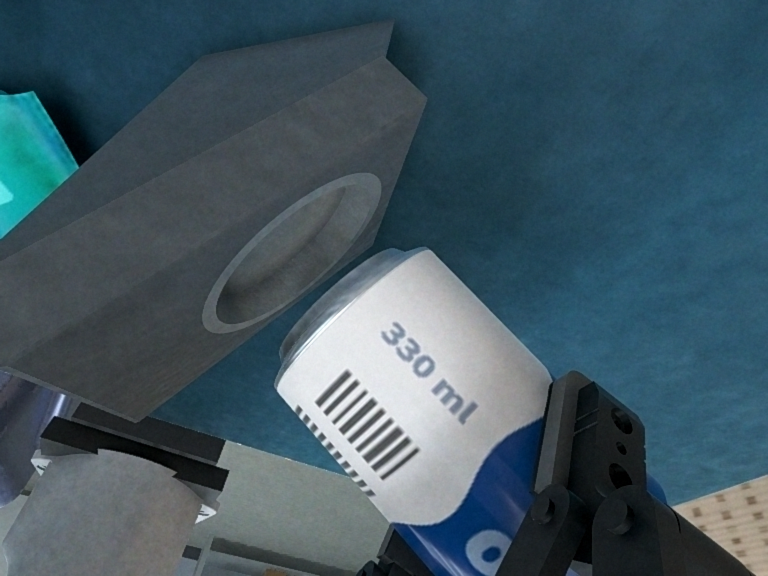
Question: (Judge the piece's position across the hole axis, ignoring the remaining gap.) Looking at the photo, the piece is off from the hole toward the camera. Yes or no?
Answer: Yes

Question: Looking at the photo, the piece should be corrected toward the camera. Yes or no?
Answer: No

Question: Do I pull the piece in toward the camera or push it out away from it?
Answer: Push it out away from the camera, 4.9 mm.
